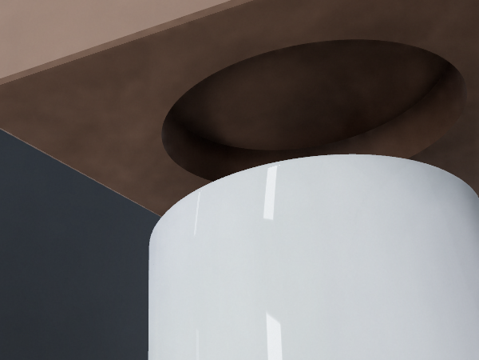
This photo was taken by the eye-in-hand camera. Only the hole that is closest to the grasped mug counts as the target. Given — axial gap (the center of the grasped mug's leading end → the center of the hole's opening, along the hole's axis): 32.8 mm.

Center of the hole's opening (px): (308, 135)
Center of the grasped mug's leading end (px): (309, 245)
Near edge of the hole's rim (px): (298, 44)
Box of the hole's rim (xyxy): [161, 39, 466, 188]
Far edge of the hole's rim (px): (313, 186)
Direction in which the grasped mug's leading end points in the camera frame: [-0.04, -0.83, 0.56]
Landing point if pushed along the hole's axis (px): (294, 136)
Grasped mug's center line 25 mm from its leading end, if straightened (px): (322, 344)
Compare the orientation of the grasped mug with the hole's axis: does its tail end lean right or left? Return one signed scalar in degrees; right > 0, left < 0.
1.0
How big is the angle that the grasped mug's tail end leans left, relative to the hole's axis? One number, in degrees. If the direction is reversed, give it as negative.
-1.0
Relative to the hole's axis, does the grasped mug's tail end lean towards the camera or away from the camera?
Towards
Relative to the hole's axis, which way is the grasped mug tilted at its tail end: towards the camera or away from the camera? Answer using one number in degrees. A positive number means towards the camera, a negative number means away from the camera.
10.7
